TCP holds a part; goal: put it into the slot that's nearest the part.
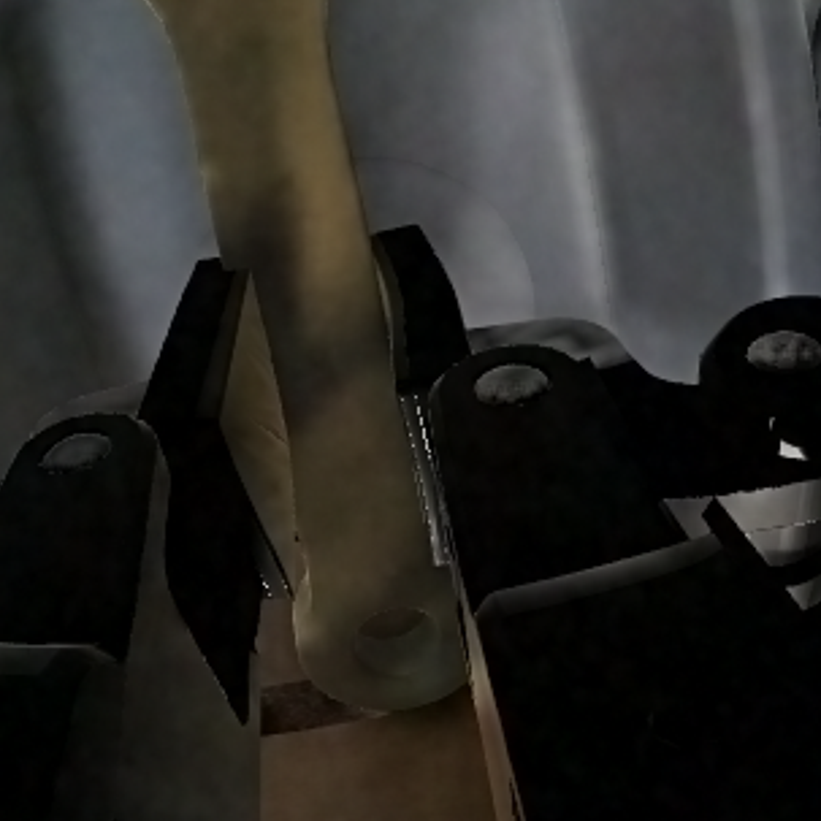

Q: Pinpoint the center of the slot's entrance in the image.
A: [319, 702]
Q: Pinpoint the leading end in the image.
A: [412, 689]
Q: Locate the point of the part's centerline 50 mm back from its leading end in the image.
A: [338, 413]
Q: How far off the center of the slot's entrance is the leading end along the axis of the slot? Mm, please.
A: 2 mm
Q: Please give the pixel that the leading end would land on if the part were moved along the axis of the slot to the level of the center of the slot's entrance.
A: [415, 696]
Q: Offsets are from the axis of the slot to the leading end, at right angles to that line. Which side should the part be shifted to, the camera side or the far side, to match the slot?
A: The far side, 6 mm.
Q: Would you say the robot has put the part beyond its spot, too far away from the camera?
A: No
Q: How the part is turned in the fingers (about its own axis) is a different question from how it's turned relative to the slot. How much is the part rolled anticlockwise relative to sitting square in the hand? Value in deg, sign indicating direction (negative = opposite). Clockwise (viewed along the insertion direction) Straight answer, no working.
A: +6
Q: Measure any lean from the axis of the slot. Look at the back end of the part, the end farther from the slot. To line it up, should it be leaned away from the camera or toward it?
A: Toward it
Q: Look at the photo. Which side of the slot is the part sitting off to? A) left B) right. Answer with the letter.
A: B
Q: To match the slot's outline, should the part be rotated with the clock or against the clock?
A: with
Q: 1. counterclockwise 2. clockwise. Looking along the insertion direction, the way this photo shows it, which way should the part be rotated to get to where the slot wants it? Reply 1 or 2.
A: 2
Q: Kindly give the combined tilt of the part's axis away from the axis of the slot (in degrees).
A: 8°
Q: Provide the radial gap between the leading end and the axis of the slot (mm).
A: 15 mm
